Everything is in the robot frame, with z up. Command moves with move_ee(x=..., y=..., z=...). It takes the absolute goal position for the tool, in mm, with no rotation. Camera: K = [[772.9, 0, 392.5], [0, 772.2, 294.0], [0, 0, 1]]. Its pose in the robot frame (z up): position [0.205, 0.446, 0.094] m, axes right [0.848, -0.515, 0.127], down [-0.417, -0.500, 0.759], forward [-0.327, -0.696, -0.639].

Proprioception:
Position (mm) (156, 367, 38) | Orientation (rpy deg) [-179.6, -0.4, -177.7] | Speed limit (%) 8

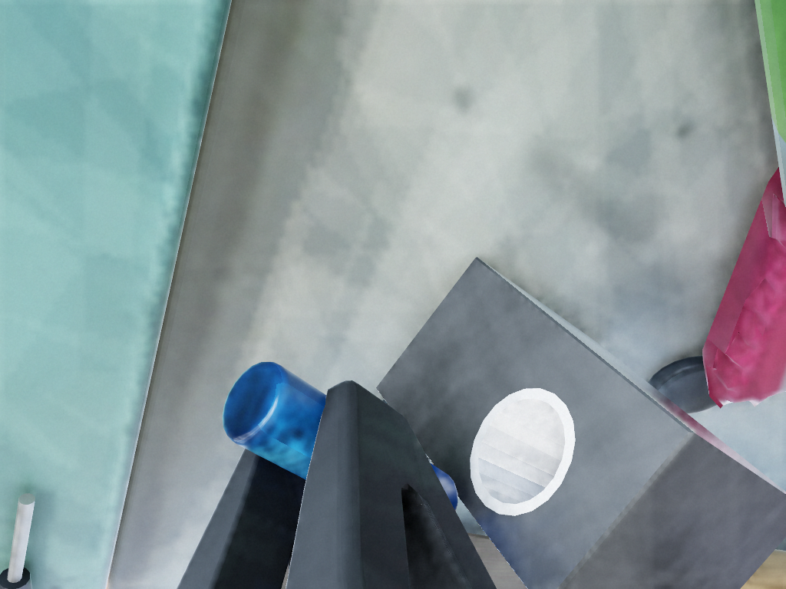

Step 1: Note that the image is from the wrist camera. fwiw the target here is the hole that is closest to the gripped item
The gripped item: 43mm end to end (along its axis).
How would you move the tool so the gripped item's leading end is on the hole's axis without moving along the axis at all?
move_ee(x=172, y=370, z=35)
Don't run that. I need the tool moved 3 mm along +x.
move_ee(x=159, y=367, z=38)
